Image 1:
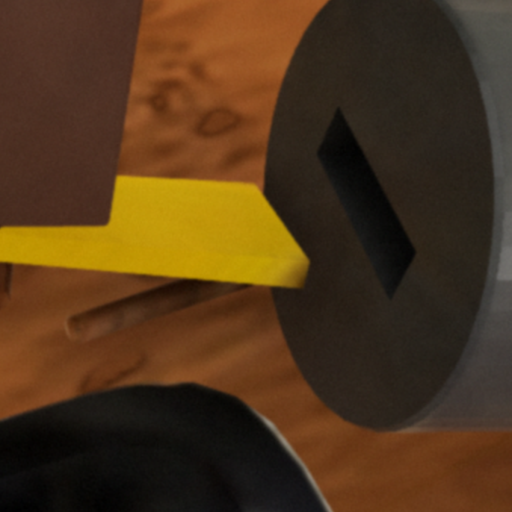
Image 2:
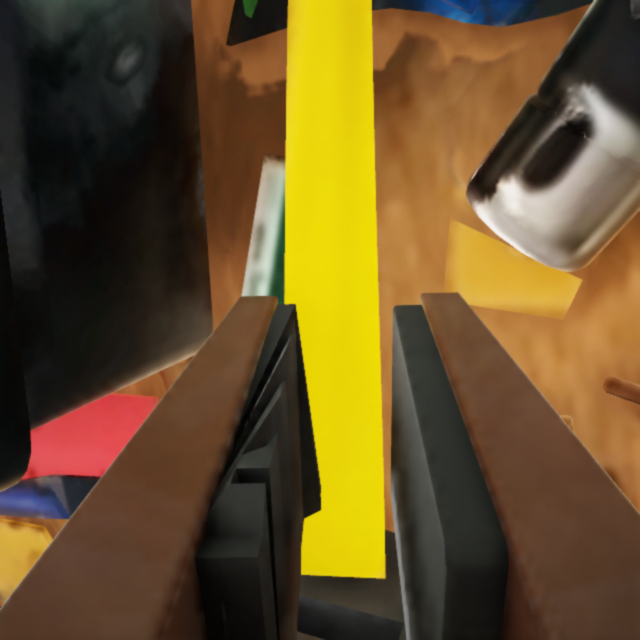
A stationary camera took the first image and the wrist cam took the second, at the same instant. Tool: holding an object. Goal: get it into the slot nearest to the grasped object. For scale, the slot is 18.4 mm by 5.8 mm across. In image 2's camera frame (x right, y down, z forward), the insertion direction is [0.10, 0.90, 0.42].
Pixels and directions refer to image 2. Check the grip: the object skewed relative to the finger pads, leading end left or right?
Left
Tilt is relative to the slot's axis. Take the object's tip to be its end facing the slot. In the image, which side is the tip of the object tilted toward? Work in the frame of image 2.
Left
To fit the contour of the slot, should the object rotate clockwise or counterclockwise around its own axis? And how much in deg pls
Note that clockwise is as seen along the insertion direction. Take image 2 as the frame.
Clockwise, 18 deg
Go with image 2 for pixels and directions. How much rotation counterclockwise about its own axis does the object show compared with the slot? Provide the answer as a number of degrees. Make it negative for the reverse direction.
18
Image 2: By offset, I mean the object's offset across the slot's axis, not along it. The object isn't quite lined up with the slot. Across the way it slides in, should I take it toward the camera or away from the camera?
toward
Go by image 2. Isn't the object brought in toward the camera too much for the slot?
No
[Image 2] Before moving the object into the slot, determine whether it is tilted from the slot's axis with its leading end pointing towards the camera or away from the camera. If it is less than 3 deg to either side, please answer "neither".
neither
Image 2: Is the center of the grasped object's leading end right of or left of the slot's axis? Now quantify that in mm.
Right, 0.4 mm
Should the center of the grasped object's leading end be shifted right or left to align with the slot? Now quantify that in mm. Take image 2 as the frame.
Left, 0.4 mm
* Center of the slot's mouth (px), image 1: [363, 200]
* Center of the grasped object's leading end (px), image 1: [278, 233]
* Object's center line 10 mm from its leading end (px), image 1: [167, 225]
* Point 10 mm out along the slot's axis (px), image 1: [257, 197]
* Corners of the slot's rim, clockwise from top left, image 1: [338, 106], [416, 252], [390, 301], [316, 153]
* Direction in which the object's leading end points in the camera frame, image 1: [0.98, 0.08, 0.16]
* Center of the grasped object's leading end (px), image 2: [333, 569]
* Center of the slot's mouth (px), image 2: [337, 623]
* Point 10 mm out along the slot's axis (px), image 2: [331, 575]
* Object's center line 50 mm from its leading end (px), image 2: [333, 244]
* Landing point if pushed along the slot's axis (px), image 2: [337, 603]
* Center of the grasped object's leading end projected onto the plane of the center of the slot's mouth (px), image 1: [354, 235]
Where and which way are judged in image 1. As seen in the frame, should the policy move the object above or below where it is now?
Above
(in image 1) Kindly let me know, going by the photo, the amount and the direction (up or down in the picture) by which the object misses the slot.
Down, 3.1 mm
